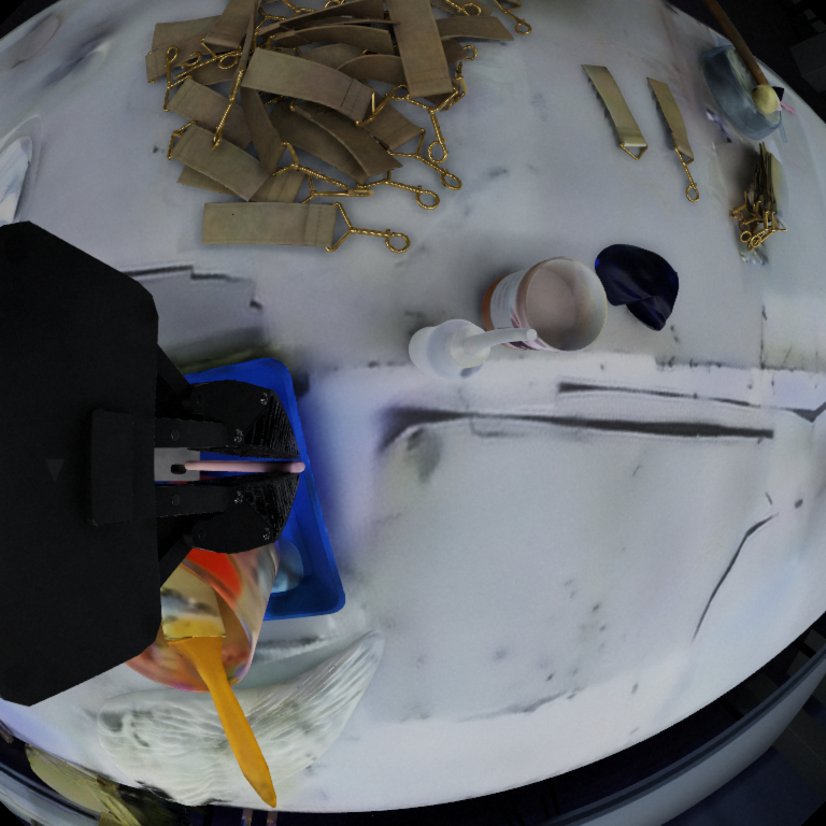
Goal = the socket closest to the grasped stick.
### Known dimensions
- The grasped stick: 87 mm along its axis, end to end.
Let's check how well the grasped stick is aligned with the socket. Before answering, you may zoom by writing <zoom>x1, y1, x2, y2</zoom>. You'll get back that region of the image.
<zoom>160, 420, 270, 530</zoom>
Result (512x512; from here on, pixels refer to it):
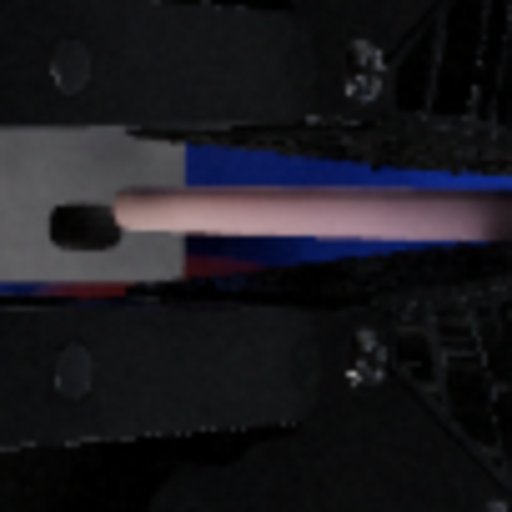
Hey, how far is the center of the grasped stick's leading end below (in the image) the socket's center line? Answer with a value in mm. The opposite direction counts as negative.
-3.2
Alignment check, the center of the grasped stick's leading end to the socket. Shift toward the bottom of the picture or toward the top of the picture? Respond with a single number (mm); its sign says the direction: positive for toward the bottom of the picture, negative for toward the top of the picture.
3.2
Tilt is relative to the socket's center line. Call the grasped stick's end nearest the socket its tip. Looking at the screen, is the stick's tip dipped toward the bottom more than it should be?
Yes
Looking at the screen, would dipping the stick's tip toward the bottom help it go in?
No
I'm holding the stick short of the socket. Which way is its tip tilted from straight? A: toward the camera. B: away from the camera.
A
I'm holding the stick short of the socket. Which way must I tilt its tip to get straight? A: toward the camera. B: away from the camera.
B
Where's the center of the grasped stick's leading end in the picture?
x=140, y=207
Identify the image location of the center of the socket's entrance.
x=86, y=227
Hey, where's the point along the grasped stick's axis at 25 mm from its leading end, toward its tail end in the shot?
x=259, y=210
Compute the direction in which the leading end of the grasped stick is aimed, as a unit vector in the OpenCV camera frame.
[-0.94, 0.07, 0.34]
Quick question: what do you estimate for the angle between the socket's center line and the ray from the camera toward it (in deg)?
32°
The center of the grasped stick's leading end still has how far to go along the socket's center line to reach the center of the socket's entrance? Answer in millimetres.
14.6 mm
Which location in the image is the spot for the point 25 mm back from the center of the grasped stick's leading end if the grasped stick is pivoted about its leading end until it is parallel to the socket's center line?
x=250, y=216
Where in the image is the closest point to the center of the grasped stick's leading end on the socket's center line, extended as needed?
x=142, y=232
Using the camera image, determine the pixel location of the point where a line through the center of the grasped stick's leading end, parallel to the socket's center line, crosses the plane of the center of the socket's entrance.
x=84, y=203
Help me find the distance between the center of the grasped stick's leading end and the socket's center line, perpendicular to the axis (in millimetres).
3.3 mm
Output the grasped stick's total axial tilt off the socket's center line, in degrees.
4°
